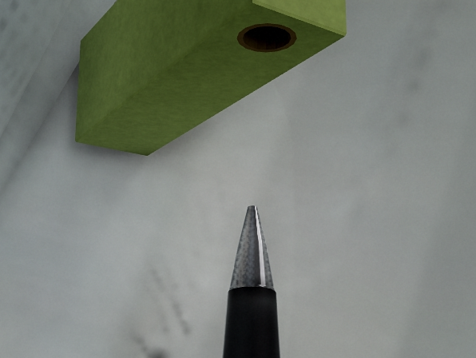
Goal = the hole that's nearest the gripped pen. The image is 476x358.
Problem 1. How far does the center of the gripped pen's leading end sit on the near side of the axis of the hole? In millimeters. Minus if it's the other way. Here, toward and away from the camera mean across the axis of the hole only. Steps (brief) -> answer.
Leading end at [252, 207], hole at [266, 38]
Gap along the axis ≈ 32.8 mm
Pushed straight in, it lands at [252, 31]
Its miss has a component of 7.2 px to the near side
Scale that way ≈ 2.68 px/mm
Offset = 7.2 / 2.68 = 2.7 mm
So: 2.7
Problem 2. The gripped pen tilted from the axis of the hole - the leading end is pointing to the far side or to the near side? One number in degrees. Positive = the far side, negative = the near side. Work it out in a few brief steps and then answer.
If it were straight, the gripped pen would be seen about 76° from end-on
It's seen about 68° from end-on
Its rear end leans 76 - 68 = 8° to the near side, so its leading end points to the far side
So: 8
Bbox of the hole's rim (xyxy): [242, 26, 291, 49]
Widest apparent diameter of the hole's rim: 49 px
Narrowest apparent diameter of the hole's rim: 23 px
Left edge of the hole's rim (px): [242, 38]
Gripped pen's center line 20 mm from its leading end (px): [251, 323]
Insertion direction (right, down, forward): [0.00, -0.98, 0.22]
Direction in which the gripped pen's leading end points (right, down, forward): [0.01, -0.94, 0.34]
